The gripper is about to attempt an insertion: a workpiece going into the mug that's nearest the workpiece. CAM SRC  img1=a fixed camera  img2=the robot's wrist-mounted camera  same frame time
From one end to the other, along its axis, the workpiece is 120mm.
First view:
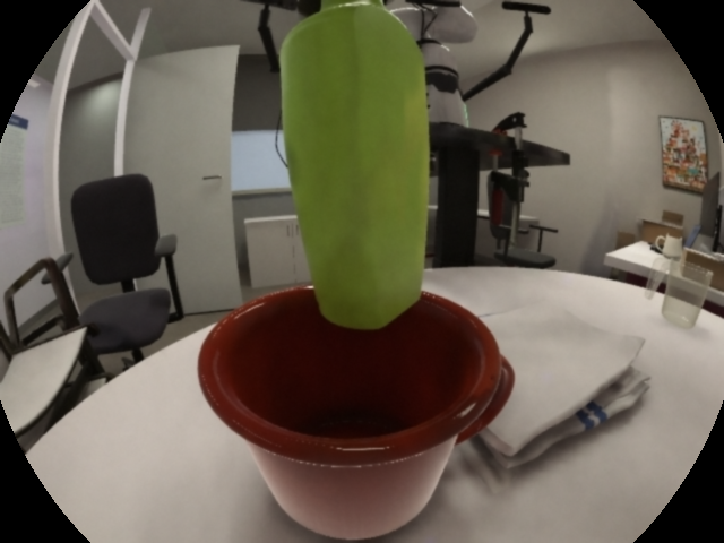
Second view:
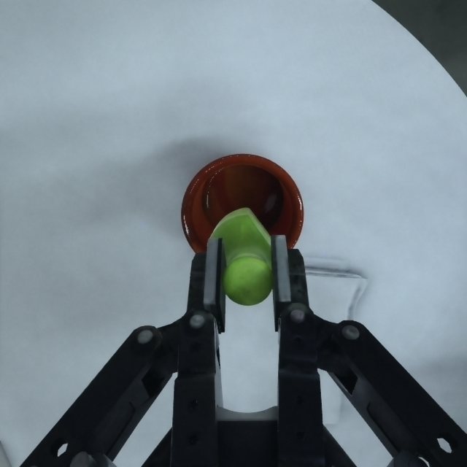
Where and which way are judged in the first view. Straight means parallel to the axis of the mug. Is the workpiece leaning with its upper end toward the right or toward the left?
Its upper end is leaning toward the left.
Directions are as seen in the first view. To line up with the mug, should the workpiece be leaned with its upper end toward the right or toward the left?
Its upper end should be leaned toward the right.
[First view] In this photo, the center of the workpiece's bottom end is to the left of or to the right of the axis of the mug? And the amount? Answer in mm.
Right, 7.4 mm
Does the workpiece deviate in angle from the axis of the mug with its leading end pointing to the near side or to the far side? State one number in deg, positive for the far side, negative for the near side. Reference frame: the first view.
2
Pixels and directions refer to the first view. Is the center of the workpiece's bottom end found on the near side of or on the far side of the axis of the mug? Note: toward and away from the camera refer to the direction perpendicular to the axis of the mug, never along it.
Far side
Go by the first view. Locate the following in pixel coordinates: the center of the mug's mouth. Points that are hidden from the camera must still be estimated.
x=348, y=328
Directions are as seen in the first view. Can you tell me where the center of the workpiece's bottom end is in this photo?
x=372, y=304
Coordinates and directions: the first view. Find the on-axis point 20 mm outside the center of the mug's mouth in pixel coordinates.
x=347, y=265
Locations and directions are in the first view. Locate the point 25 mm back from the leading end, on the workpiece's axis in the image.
x=367, y=225
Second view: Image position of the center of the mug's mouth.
x=241, y=217
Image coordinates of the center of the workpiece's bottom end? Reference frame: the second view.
x=247, y=230
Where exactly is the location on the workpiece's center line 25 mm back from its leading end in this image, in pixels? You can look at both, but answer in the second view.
x=247, y=236
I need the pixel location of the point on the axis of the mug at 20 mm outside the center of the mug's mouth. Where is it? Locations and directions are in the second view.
x=241, y=223
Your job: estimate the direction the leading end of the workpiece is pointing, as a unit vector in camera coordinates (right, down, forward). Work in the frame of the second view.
[0.04, -0.18, 0.98]
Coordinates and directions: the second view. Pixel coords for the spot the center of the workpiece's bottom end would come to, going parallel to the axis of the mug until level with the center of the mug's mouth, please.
x=247, y=228
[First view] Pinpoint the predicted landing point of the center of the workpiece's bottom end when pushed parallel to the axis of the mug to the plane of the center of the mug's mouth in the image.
x=372, y=320
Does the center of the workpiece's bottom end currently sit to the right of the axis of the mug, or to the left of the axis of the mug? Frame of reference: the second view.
Right
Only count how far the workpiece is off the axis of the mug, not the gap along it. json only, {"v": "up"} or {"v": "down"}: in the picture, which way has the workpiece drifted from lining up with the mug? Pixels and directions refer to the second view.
{"v": "down"}
